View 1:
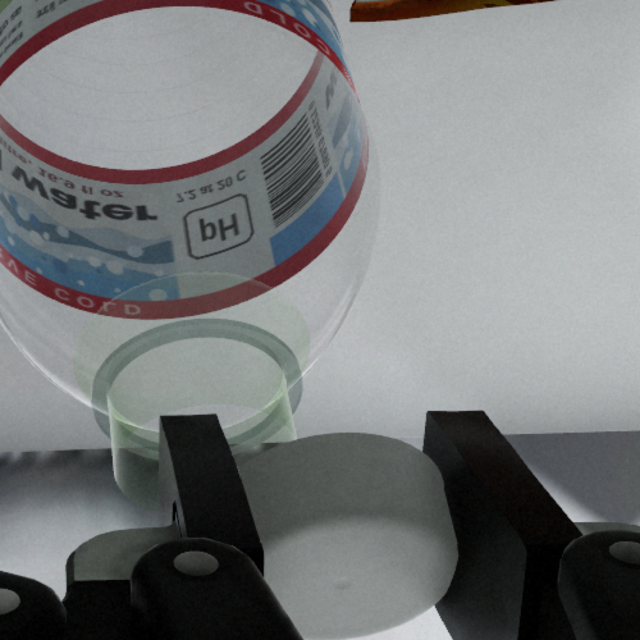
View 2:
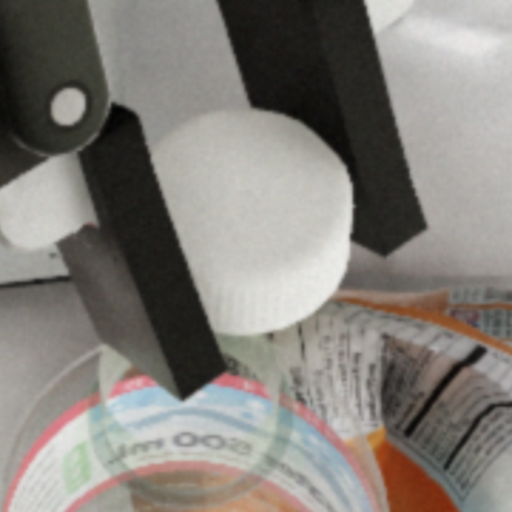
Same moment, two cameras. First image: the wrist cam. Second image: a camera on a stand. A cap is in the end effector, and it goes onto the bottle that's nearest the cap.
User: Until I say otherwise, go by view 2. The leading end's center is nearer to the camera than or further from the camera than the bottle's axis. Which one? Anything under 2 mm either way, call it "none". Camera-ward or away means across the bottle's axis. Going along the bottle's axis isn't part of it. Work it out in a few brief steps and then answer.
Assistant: View 2: leading end at (240, 241), bottle at (189, 409)
View 1: leading end at (327, 505), bottle at (197, 399)
Let g be the gap along the axis, d the offset away from view 2's camera, and s the offset to the right in view 2
s ≈ 6.0 mm
In view 2 it looks 21.6 mm out along the axis: 0.46 g + 0.89 d - 0.03 s = 21.6
In view 1 it looks 14.6 mm out along the axis: 0.77 g - 0.42 d + 0.48 s = 14.6
Solving: g = 22.3 mm, d = 13.0 mm
Answer: Further

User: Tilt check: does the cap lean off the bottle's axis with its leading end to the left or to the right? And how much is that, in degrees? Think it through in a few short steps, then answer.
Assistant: Leading end at (240, 241)
10 mm back along its center line: (241, 196)
If it were straight, that would be at (242, 196)
The difference has a component of 1.1 px to the left
At about 8.22 px/mm, that's 1.1 / 8.22 = 0.1 mm
Its back end leans asin(0.1 / 10) = 1° that way, so its leading end points to the right
Answer: 1 degree right

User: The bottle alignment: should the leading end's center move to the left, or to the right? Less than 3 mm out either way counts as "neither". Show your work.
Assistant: Leading end at (240, 241), bottle at (189, 409)
Gap along the axis ≈ 22.4 mm
Pushed straight on, it lands at (235, 329)
Its miss has a component of 43.6 px to the right
Scale that way ≈ 7.23 px/mm
Offset = 43.6 / 7.23 = 6.0 mm
Answer: Left
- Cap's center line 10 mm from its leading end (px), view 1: (340, 575)
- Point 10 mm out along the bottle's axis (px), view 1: (204, 458)
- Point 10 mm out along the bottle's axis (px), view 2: (189, 375)
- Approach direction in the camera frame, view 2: [0.09, 0.51, 0.85]
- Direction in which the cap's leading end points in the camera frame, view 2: [0.10, 0.51, 0.85]
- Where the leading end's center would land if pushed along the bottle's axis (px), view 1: (299, 366)
